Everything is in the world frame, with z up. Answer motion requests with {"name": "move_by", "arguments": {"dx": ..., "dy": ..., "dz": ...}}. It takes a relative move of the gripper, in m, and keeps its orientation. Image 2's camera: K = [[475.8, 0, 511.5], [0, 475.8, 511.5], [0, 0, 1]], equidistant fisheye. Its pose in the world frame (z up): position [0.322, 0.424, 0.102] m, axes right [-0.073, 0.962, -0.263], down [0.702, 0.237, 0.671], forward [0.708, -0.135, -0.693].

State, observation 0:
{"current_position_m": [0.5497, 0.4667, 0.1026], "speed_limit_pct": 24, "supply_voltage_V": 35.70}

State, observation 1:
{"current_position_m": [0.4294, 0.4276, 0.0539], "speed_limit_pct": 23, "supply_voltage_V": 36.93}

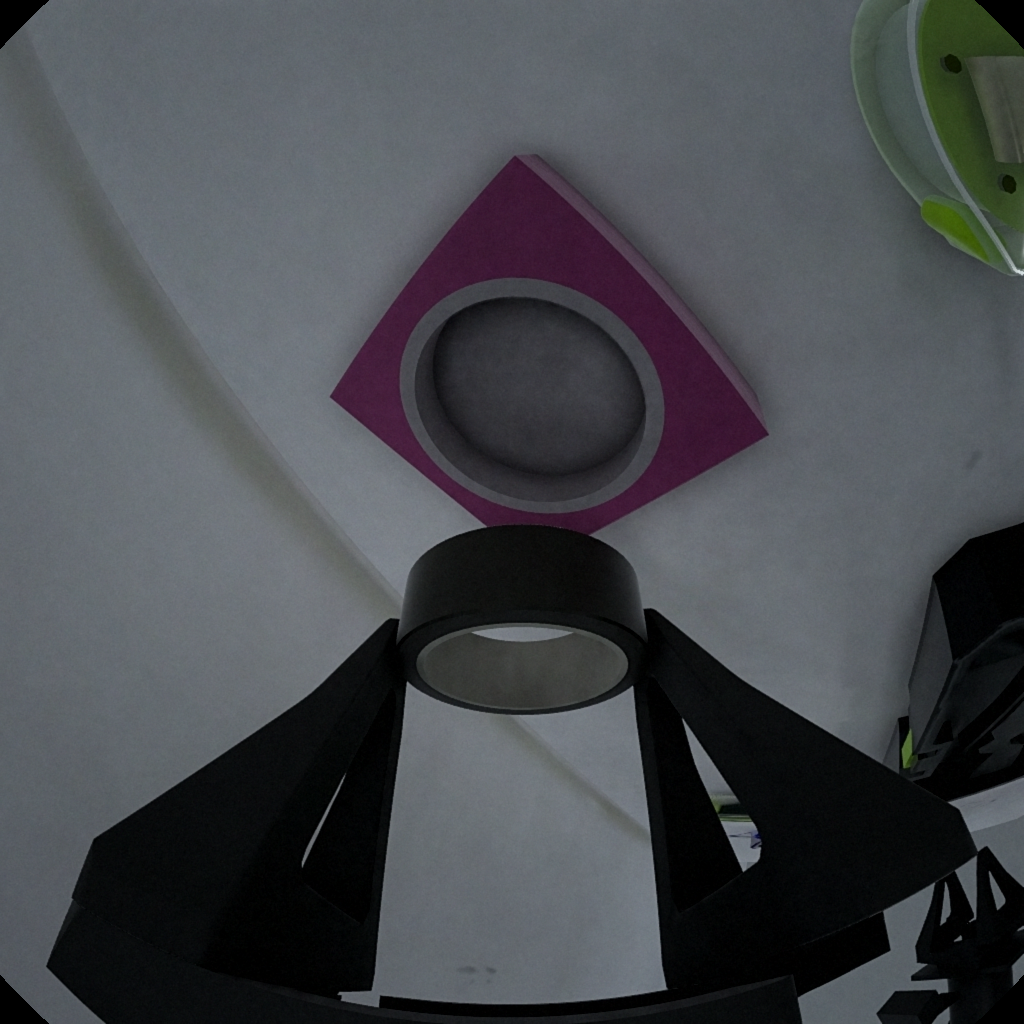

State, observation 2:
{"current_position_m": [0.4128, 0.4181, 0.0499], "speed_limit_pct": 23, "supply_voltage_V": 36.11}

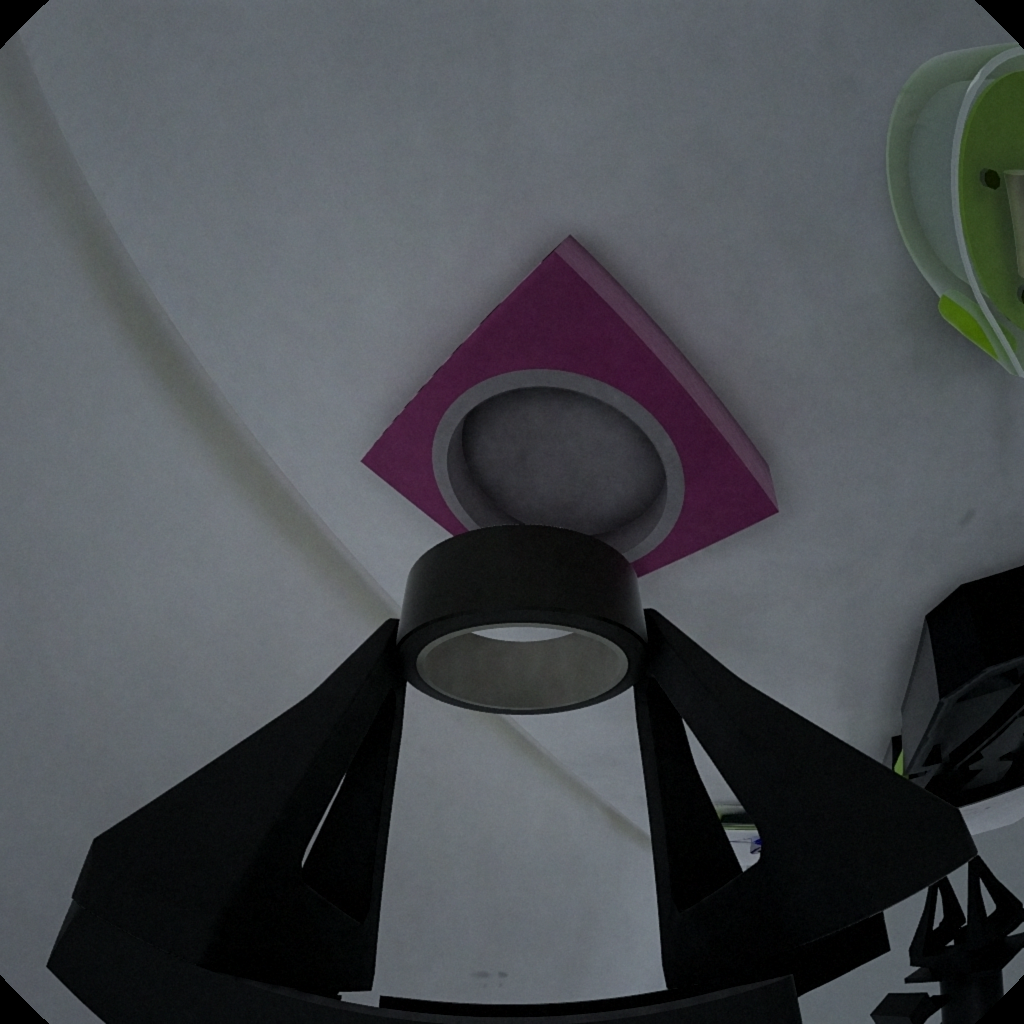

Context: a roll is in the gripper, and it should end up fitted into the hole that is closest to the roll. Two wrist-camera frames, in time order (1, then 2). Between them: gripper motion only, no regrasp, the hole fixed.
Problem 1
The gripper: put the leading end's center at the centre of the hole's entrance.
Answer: {"name": "move_by", "arguments": {"dx": -0.0123, "dy": 0.0001, "dz": -0.0246}}
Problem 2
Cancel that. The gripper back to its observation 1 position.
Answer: {"name": "move_by", "arguments": {"dx": 0.0166, "dy": 0.0095, "dz": 0.0040}}
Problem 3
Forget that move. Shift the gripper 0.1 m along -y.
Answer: {"name": "move_by", "arguments": {"dx": 0.0000, "dy": -0.1000, "dz": 0.0000}}
